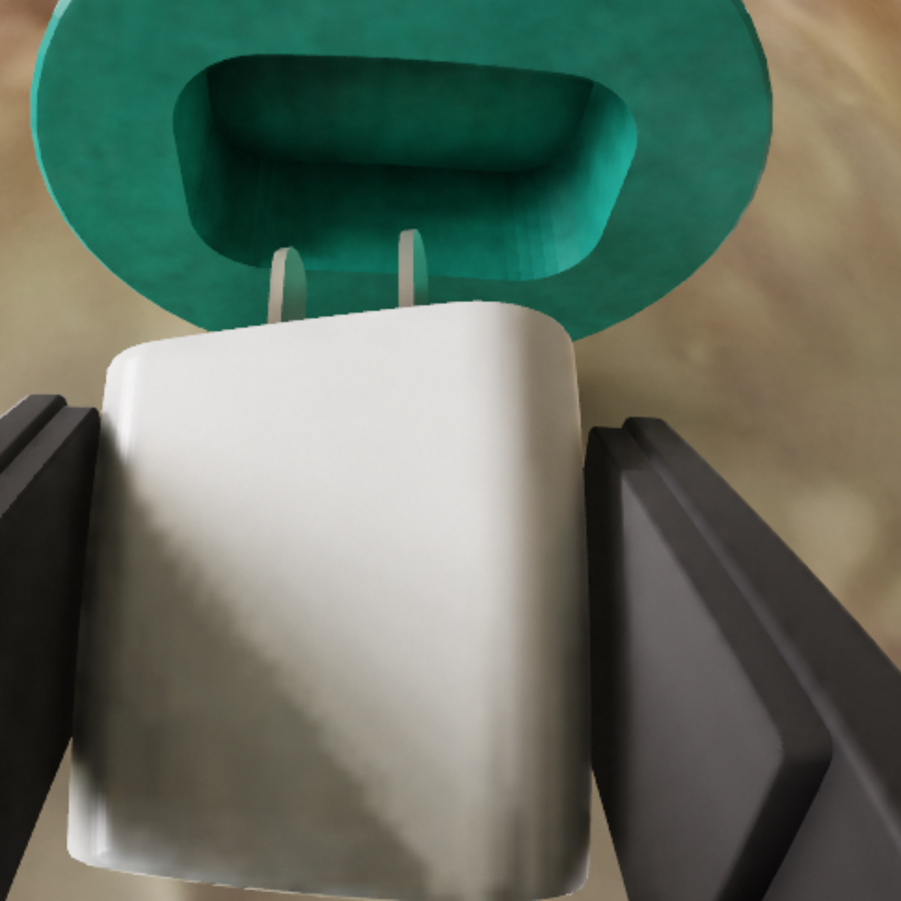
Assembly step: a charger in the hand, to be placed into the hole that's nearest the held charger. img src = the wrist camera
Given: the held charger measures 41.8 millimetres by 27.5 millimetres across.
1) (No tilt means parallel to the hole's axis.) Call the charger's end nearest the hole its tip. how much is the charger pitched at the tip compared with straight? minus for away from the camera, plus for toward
+6°
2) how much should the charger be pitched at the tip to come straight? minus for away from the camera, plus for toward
-6°
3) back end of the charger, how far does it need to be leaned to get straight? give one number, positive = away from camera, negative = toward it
-6°
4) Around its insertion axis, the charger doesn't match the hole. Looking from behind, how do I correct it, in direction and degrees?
Clockwise by 18°
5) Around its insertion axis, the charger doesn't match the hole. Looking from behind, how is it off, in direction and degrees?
Counter-clockwise by 18°
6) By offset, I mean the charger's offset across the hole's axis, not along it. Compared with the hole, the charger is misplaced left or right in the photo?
Left
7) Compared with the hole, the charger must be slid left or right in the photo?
Right
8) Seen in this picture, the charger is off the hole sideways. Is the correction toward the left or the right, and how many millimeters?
Toward the right, 5.2 mm
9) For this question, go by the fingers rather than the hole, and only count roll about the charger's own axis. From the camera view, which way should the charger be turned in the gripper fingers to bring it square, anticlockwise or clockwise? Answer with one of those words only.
clockwise
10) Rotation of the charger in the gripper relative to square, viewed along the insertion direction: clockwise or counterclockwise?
Counterclockwise
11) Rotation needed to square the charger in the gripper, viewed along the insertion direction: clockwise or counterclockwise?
Clockwise
